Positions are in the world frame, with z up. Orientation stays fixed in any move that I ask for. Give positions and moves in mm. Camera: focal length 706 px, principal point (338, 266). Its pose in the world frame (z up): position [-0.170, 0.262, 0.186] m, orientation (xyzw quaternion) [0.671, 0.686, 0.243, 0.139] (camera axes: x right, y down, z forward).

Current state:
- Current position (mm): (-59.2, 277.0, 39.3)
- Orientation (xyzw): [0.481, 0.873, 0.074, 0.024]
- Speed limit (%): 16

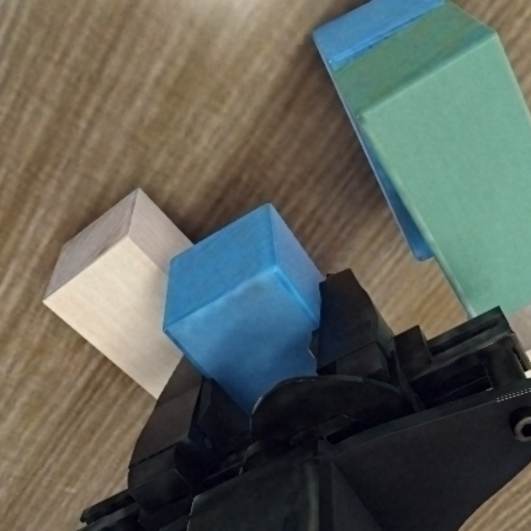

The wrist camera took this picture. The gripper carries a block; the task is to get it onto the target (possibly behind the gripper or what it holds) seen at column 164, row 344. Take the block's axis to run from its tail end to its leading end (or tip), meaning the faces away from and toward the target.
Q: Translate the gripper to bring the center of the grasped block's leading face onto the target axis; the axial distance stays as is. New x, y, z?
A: (-48.3, 245.1, 39.3)
